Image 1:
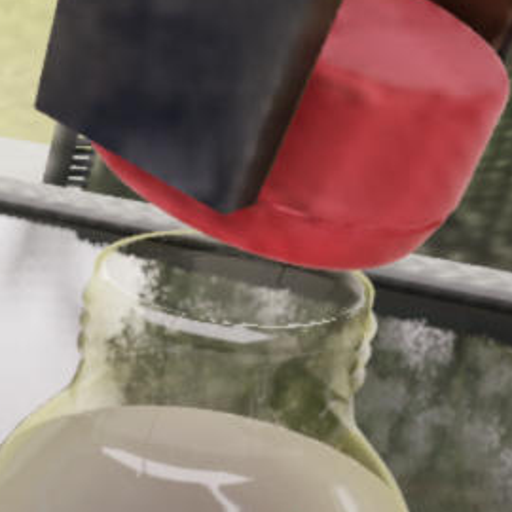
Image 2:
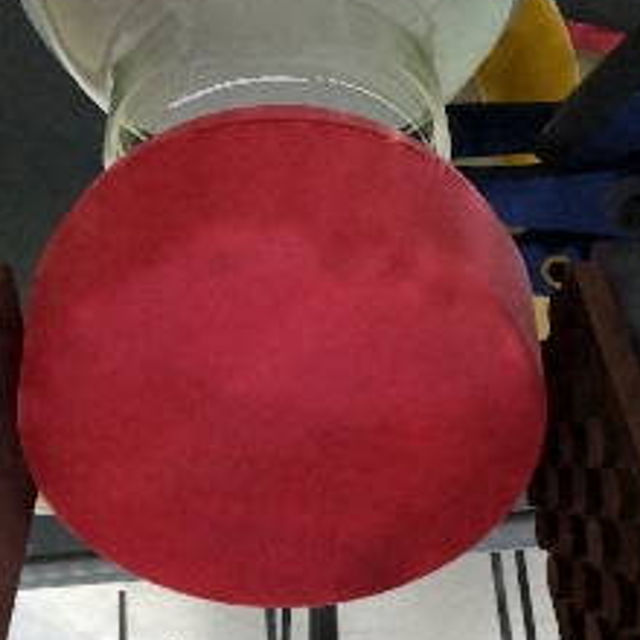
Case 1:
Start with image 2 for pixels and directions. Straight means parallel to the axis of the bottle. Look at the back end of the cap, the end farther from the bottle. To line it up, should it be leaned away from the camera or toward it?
Away
